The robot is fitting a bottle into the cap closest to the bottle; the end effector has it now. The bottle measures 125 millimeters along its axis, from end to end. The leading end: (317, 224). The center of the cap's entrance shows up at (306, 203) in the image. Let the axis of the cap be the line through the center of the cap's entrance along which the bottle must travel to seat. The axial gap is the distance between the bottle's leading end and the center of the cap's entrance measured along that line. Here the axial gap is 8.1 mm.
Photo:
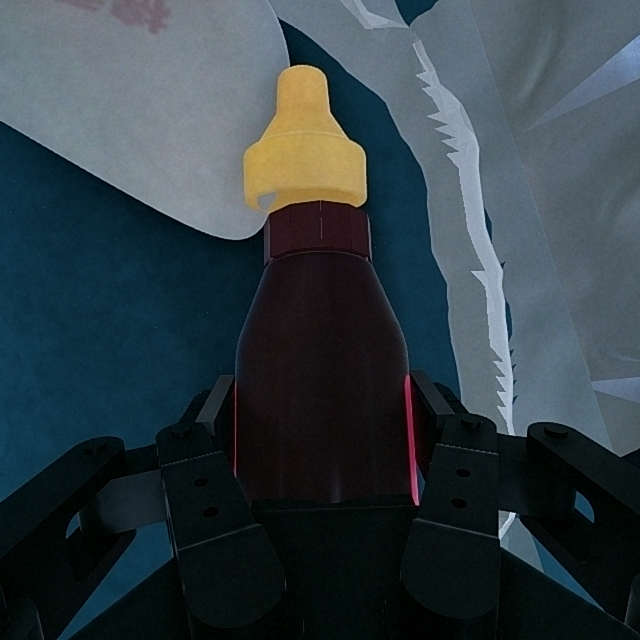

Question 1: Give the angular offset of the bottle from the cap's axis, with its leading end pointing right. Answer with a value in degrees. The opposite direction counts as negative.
0.1
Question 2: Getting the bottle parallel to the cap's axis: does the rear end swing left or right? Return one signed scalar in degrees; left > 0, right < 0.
-0.1
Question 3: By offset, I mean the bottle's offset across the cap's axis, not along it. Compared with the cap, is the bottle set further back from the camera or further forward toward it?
Further forward
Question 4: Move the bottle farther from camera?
Yes
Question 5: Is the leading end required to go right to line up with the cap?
No
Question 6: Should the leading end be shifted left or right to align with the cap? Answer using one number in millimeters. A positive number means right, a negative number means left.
-3.7
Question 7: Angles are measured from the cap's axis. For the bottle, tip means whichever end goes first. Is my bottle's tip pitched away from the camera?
Yes.
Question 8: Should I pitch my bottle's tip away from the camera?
No.
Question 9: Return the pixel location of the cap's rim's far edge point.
(307, 214)
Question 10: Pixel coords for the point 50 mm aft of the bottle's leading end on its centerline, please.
(321, 367)
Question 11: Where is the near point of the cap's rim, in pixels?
(304, 188)
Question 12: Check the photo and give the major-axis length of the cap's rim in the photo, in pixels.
108 px
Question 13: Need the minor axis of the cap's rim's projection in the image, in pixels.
26 px
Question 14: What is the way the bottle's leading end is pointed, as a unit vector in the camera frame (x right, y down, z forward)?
[-0.03, -0.98, 0.19]
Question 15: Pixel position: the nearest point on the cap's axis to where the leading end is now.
(306, 226)
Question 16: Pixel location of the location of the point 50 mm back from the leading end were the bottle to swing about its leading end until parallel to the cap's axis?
(321, 366)
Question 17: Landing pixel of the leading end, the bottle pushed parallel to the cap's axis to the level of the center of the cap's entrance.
(316, 201)
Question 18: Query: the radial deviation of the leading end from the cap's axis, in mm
4.4 mm
